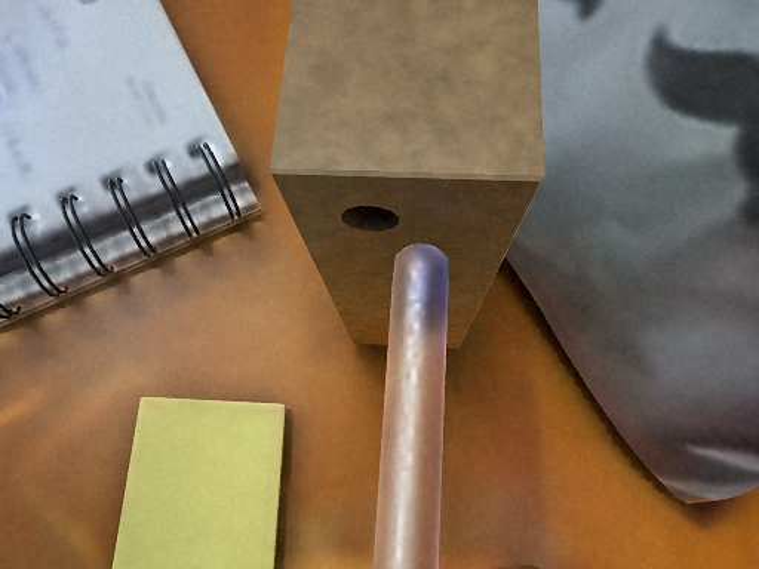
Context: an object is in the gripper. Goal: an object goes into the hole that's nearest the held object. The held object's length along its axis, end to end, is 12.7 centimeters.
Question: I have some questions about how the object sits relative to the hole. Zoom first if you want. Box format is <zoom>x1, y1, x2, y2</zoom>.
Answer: <zoom>240, 120, 590, 470</zoom>
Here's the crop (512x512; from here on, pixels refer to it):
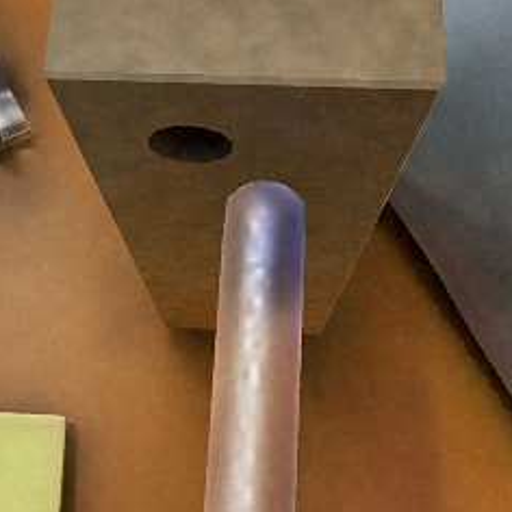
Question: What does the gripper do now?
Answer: Move the object 7 mm to the left. Then push it straight in.
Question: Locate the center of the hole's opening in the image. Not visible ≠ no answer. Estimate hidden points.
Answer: x=190, y=145
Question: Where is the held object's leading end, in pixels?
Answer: x=266, y=189
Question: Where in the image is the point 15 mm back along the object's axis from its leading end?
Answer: x=257, y=355
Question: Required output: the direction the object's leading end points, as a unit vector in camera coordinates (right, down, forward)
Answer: [0.07, -0.95, 0.29]
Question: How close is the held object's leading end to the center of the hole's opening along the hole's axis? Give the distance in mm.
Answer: 4 mm
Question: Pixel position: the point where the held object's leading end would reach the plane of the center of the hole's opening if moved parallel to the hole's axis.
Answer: x=267, y=148
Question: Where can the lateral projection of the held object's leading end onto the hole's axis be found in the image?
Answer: x=187, y=186
